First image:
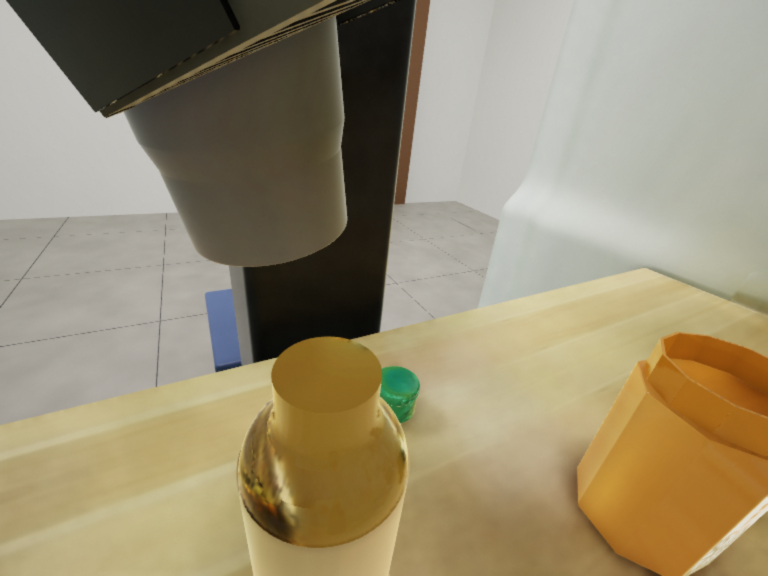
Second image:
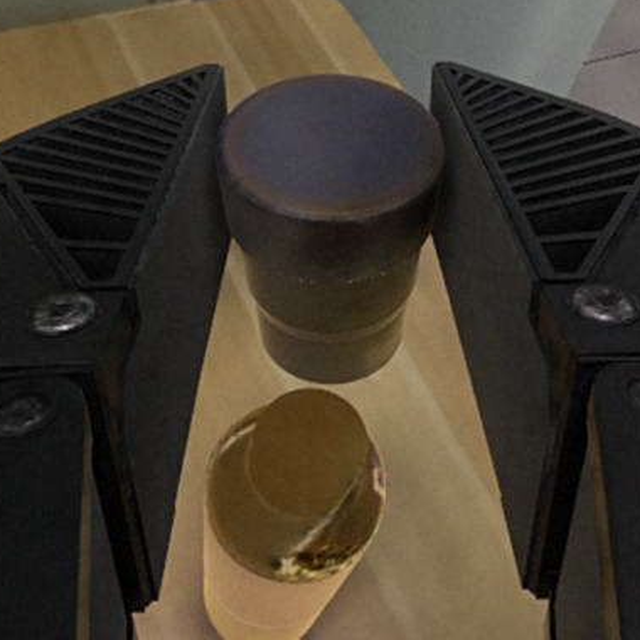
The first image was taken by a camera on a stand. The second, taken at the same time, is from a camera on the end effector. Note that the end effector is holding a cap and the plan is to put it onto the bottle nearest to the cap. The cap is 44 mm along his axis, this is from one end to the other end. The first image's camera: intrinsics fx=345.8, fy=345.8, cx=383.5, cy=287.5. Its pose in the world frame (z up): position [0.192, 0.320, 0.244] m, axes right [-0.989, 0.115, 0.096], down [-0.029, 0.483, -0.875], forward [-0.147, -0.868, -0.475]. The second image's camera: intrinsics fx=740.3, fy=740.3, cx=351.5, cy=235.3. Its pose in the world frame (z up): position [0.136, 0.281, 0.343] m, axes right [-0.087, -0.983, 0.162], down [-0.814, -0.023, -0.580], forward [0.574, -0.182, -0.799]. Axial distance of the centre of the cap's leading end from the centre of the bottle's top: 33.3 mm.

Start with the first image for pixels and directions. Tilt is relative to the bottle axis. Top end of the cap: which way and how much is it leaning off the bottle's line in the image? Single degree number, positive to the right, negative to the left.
-9°
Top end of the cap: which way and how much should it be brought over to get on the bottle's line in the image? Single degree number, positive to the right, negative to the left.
9°
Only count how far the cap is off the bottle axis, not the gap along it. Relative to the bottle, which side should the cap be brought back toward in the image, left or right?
Right
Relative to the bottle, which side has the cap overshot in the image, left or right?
Left
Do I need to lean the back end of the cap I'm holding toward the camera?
No.
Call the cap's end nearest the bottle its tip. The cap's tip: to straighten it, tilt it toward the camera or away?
Toward, by 7°.
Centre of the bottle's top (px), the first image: [327, 369]
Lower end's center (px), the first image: [273, 226]
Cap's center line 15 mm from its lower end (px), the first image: [252, 137]
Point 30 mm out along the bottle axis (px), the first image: [331, 247]
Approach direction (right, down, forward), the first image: [-0.10, 0.87, 0.47]
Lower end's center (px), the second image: [331, 324]
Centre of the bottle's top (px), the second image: [311, 441]
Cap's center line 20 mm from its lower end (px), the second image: [330, 252]
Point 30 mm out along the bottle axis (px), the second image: [330, 382]
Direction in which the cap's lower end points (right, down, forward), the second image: [-0.01, 0.68, 0.73]
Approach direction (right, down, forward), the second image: [-0.16, 0.58, 0.80]
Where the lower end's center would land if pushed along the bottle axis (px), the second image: [310, 396]
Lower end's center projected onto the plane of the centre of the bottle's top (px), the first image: [281, 368]
